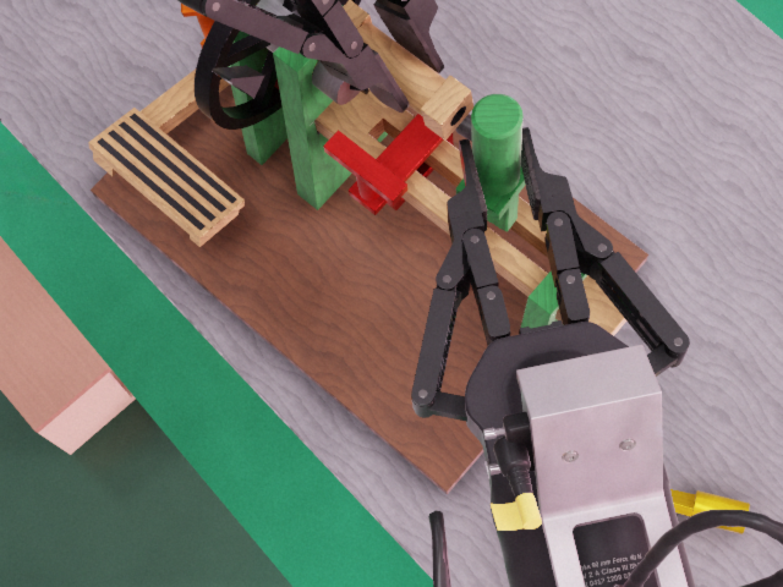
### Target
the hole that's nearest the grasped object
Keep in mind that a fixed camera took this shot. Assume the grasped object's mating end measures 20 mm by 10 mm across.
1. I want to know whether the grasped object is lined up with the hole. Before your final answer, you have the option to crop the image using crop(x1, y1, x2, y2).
crop(320, 80, 580, 340)
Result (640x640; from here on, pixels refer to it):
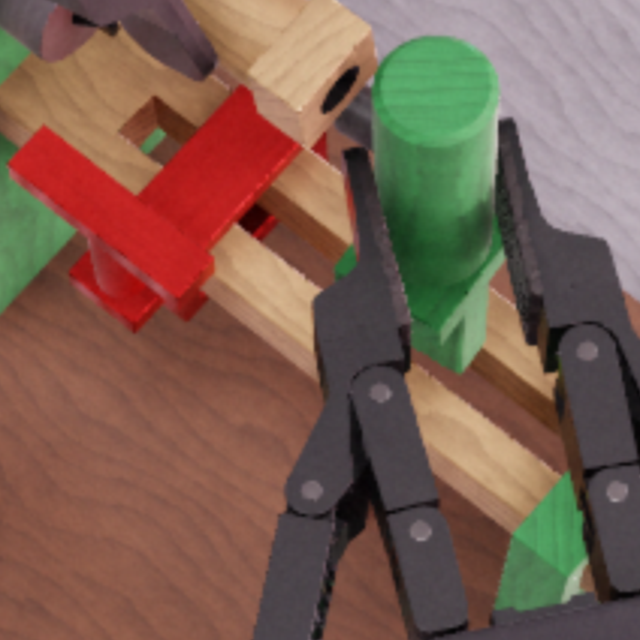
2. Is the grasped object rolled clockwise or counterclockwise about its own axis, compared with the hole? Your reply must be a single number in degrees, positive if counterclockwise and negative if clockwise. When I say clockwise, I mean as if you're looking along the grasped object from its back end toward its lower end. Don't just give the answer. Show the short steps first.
Across its lower end, its midline runs from (390, 308) to (474, 358)
Matched to the hole, that would run from (393, 304) to (470, 362)
So it's rolled about 6° counterclockwise
=> 6
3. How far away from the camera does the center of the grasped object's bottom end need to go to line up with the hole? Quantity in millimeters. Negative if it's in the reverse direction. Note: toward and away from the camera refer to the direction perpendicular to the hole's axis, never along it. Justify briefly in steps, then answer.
Lower end at (432, 333), hole at (416, 331)
Gap along the axis ≈ 3.3 mm
Pushed straight in, it lands at (432, 339)
Its miss has a component of 7.5 px closer to the camera
Scale that way ≈ 4.64 px/mm
Offset = 7.5 / 4.64 = 1.6 mm
=> 1.6
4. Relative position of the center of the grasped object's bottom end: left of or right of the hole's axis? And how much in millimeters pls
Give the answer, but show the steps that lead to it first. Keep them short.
Lower end at (432, 333), hole at (416, 331)
Gap along the axis ≈ 3.3 mm
Pushed straight in, it lands at (432, 339)
Its miss has a component of 15.3 px right
Scale that way ≈ 4.99 px/mm
Offset = 15.3 / 4.99 = 3.1 mm
=> right, 3.1 mm
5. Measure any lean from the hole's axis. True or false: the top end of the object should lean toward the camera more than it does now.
True
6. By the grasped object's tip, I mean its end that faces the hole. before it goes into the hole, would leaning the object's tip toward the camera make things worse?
yes
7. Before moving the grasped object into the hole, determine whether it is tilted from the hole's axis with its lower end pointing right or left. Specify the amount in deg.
0 deg
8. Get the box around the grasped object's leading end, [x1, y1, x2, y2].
[376, 289, 487, 377]
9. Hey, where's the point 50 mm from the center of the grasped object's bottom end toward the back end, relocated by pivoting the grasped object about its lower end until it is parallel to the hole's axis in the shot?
(435, 238)
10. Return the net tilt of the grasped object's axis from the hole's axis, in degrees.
4 deg
